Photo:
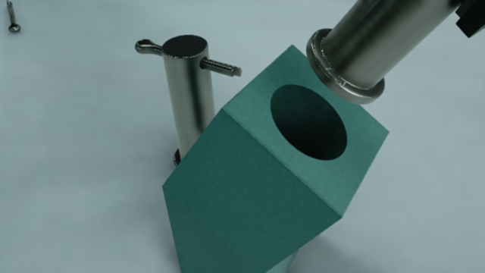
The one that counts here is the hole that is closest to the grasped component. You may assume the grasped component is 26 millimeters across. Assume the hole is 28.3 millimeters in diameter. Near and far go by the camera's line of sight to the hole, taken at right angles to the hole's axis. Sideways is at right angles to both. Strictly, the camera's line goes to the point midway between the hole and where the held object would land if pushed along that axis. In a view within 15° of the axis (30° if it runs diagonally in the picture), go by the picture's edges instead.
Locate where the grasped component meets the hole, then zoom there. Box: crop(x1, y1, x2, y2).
crop(200, 0, 430, 230)
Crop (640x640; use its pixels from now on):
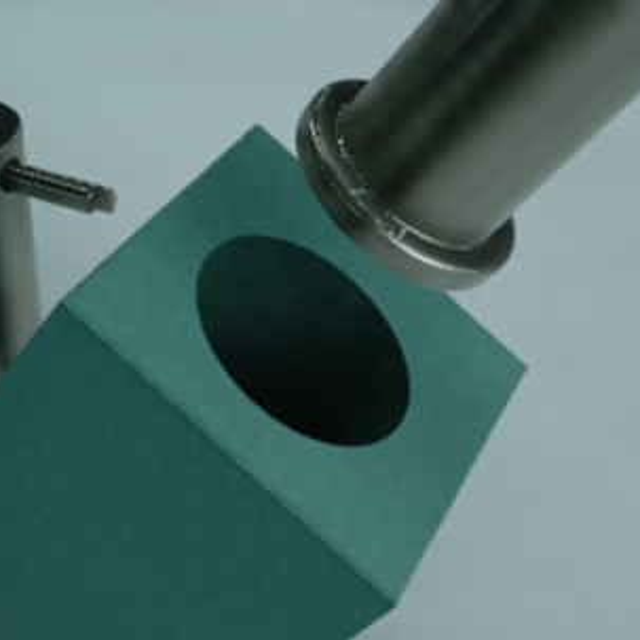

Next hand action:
Move the grasped component 4 mm to the right and 4 mm nearer to the camera. Then guide it straight in.
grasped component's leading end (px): (396, 193)
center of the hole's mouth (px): (305, 336)
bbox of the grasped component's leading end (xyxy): [292, 98, 495, 293]
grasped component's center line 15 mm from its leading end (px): (492, 94)
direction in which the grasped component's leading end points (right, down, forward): [-0.48, 0.55, 0.68]

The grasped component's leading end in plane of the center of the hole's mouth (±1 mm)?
no
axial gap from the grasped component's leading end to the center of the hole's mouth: 18 mm
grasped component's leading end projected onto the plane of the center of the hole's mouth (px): (297, 296)
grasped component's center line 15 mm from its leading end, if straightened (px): (491, 94)
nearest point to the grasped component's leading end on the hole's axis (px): (408, 234)
